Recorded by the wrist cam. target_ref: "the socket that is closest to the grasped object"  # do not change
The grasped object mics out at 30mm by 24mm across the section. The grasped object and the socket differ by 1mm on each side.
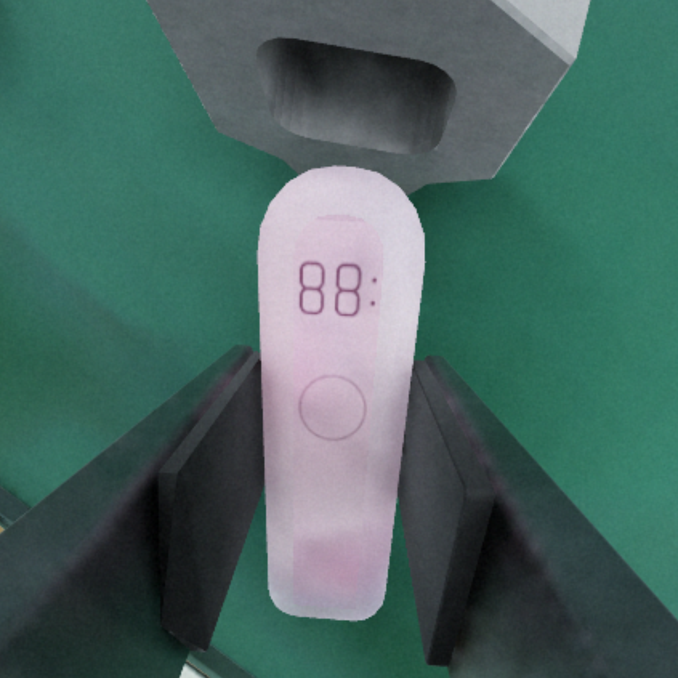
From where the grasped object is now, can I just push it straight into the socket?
Not yet. Swing the grasped object's rear end 7° left and 13° closer to the camera, pivoting on its leading end. Then guide it straight in.

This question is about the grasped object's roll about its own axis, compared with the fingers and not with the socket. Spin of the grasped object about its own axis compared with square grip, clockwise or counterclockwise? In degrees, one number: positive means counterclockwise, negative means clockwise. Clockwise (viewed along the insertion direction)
2

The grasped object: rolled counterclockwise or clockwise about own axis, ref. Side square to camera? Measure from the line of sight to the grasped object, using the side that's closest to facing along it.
counterclockwise

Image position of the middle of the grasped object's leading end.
(346, 173)

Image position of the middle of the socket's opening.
(355, 105)

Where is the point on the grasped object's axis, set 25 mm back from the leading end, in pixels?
(339, 322)

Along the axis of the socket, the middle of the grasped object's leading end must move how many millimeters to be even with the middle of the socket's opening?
10.2 mm

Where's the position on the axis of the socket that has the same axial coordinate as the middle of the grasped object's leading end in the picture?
(345, 172)

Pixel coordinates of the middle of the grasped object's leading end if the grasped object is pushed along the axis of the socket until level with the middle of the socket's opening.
(356, 106)
